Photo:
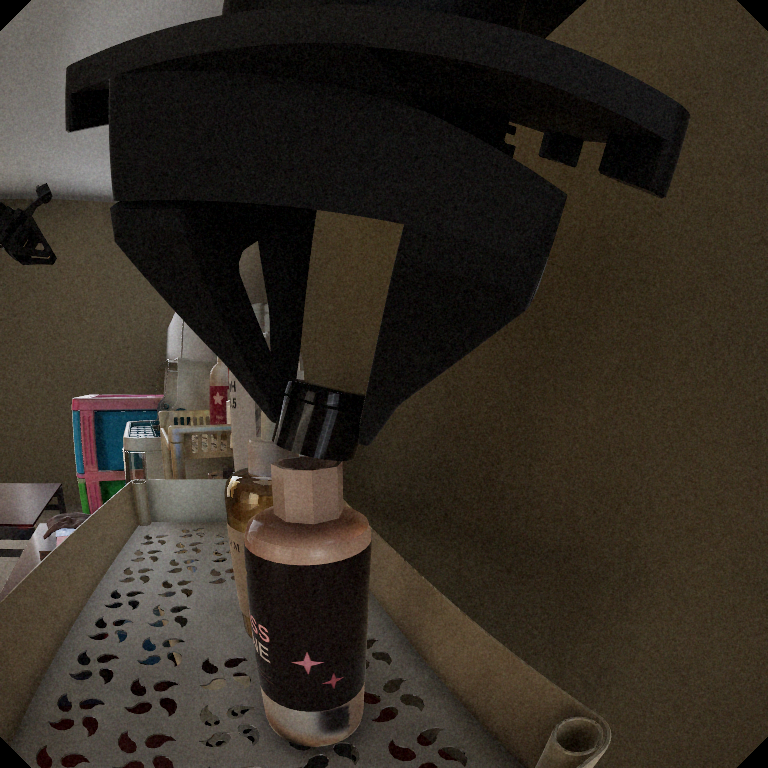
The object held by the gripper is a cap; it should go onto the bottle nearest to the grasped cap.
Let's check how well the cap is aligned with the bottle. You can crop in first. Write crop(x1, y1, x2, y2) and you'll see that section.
crop(240, 370, 410, 540)
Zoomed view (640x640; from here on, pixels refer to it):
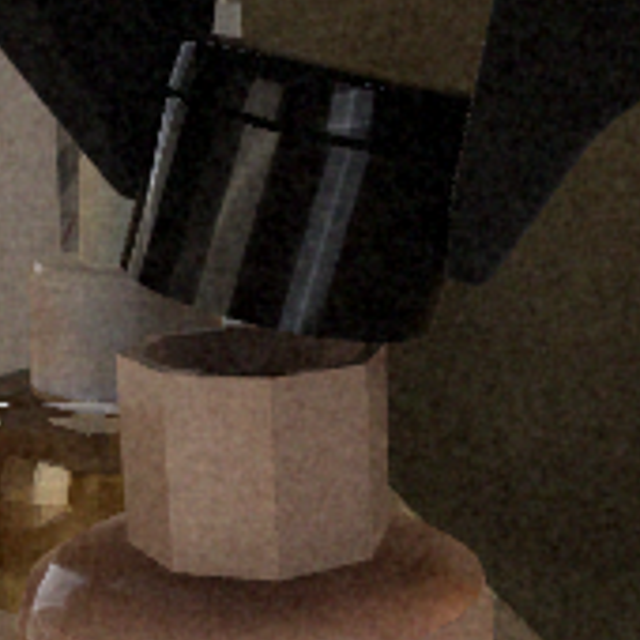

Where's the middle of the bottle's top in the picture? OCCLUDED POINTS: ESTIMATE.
[252, 347]

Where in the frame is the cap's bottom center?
[277, 292]

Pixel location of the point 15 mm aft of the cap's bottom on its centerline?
[315, 115]

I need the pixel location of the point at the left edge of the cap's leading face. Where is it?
[120, 259]

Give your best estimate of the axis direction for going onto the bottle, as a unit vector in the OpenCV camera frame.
[0.00, 1.00, 0.00]

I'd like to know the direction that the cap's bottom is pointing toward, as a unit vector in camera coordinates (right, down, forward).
[-0.22, 0.98, -0.01]

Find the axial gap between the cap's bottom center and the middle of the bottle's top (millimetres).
4 mm

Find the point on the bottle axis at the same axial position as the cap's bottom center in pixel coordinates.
[250, 300]

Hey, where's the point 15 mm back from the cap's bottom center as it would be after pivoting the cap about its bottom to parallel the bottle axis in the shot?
[275, 110]

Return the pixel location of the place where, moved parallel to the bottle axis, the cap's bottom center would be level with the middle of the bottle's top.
[278, 338]

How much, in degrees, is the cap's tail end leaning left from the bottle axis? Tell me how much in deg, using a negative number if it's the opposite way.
-12

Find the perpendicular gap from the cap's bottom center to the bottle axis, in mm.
4 mm
